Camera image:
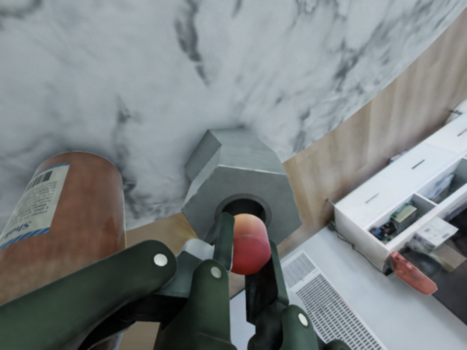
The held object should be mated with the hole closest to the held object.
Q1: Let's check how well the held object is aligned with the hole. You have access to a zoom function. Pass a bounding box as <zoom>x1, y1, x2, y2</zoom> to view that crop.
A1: <zoom>200, 180, 300, 280</zoom>
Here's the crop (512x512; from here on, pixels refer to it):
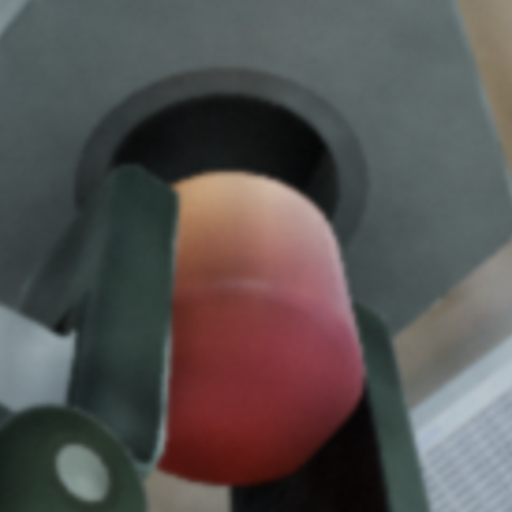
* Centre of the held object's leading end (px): (225, 268)
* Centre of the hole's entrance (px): (221, 193)
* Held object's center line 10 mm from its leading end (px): (229, 328)
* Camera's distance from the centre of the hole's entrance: 12.9 cm
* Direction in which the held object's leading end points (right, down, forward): [0.01, -0.35, 0.93]
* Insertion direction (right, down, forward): [0.00, -0.44, 0.90]
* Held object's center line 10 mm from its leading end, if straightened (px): (230, 335)
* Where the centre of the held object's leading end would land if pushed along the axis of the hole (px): (221, 198)
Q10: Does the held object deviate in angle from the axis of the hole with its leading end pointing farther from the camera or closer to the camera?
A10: Farther
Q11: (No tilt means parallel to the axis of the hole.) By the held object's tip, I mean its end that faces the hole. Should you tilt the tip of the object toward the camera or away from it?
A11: toward
